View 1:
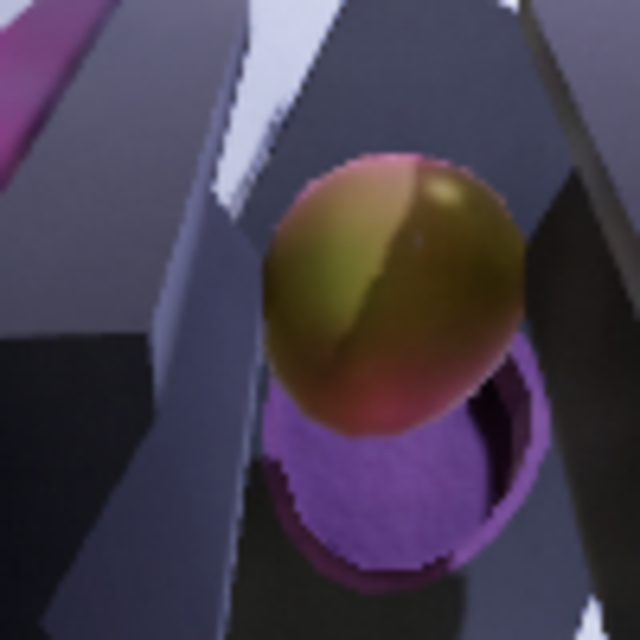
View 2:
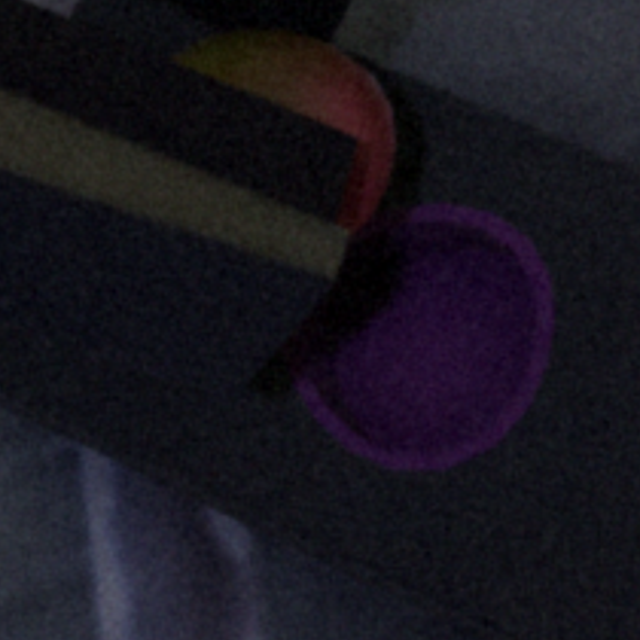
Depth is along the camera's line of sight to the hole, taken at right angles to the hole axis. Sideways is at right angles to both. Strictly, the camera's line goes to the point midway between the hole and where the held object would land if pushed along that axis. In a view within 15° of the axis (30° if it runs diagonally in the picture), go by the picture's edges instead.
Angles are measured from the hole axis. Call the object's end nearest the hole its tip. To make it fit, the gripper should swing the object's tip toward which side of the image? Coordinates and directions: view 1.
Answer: Left
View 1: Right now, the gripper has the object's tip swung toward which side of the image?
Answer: Right
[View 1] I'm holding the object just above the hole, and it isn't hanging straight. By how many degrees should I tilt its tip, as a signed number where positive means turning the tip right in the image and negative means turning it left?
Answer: -4.3°
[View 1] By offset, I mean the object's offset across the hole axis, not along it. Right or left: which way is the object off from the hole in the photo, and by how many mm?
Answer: Left, 5.0 mm
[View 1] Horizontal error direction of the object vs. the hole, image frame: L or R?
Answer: L
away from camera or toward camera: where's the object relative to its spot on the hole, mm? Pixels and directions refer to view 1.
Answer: toward camera, 2.6 mm
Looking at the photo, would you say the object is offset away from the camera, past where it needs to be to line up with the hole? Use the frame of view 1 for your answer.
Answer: No
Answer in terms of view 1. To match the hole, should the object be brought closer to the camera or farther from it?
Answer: Farther
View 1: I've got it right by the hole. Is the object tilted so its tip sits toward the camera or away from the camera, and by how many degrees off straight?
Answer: Tip toward the camera, 8.1°
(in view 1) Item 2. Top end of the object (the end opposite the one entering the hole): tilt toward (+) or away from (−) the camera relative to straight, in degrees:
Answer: -8.1°
